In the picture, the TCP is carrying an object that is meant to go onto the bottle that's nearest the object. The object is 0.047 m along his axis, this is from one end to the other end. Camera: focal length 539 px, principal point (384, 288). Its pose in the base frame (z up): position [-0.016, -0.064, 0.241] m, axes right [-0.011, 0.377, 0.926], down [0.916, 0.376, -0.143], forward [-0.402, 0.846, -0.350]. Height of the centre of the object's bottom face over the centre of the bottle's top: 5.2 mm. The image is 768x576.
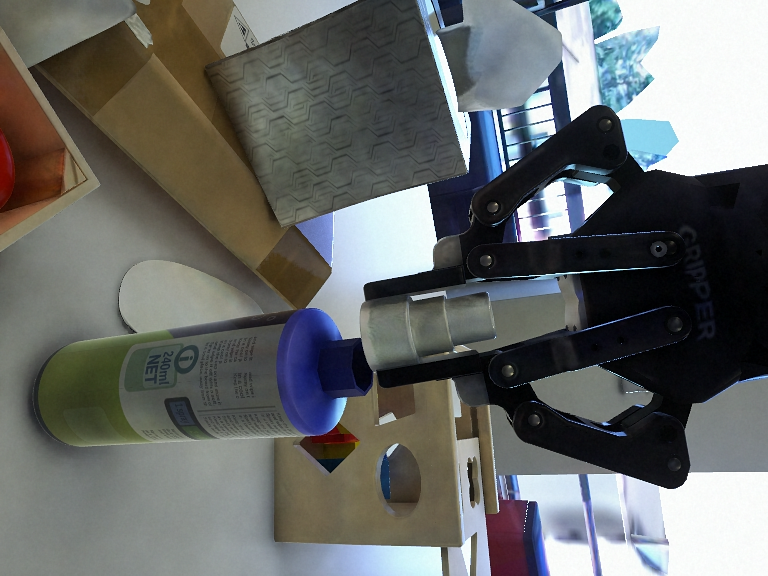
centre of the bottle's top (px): (362, 366)
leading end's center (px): (369, 337)
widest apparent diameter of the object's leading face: 72 px
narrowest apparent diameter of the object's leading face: 17 px
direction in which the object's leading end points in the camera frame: [-0.96, 0.18, 0.20]
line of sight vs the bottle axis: 66.3 degrees
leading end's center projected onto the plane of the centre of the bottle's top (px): (357, 338)
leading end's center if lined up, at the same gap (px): (375, 365)
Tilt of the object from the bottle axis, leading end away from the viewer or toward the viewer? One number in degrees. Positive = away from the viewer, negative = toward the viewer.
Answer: -8.7
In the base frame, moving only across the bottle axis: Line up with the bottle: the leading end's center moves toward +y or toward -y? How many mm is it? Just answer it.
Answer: +y, 5.6 mm
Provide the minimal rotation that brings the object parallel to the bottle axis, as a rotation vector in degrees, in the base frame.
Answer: [7, 5, 0]
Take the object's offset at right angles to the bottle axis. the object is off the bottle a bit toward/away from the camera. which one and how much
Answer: toward, 2.3 mm
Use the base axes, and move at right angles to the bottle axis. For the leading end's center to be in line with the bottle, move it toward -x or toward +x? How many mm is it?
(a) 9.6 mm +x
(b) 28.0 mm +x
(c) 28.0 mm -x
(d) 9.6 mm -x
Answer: a
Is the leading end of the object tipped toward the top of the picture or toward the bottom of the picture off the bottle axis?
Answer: down
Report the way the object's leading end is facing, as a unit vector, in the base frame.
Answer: [0.10, -0.13, -0.99]
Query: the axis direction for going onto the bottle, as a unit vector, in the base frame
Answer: [0.00, 0.00, -1.00]
